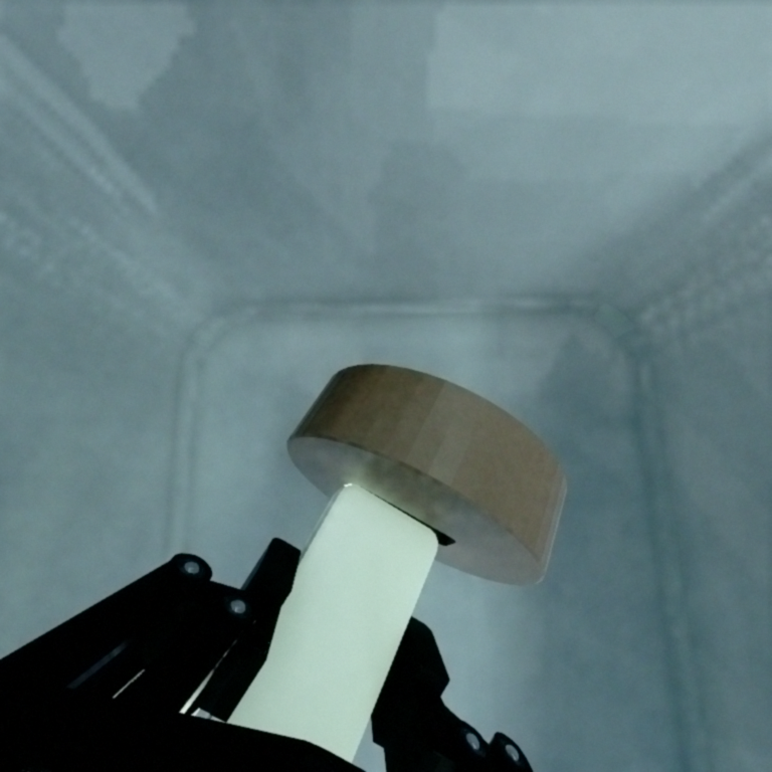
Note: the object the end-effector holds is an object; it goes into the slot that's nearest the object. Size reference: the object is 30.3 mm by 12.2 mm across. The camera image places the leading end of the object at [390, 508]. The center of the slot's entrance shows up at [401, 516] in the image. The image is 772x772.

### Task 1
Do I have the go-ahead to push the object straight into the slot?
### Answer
No. Roll the object 8° counterclockwise, as seen from its back end. Shift the object 3.7 mm right and 5.0 mm farther from the camera. Then push it straight in.

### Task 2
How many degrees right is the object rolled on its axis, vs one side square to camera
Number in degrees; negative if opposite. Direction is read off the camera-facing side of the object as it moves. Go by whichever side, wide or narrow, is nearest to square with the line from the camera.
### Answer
12

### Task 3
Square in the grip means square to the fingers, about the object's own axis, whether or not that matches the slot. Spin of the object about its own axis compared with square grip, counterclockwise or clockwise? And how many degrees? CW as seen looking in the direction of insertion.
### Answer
counterclockwise, 3°
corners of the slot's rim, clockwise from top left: [355, 483], [458, 541], [444, 546], [351, 493]
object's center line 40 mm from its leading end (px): [310, 670]
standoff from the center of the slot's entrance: 0.8 mm
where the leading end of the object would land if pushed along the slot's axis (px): [391, 505]
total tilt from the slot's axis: 1°
